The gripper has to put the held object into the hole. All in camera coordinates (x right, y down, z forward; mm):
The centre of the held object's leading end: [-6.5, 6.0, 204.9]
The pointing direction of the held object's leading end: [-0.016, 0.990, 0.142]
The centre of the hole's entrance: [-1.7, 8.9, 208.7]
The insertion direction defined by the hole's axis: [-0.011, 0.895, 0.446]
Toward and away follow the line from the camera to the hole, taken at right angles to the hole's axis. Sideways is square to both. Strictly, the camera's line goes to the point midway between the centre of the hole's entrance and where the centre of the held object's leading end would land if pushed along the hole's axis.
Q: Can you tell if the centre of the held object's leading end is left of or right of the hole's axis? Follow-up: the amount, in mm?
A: 4.8 mm left
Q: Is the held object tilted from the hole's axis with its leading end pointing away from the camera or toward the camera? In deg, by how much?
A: 18° toward
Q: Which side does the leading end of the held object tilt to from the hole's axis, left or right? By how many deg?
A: 1° left
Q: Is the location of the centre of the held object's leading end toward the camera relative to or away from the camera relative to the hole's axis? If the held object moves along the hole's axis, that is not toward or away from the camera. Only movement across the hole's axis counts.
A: Toward
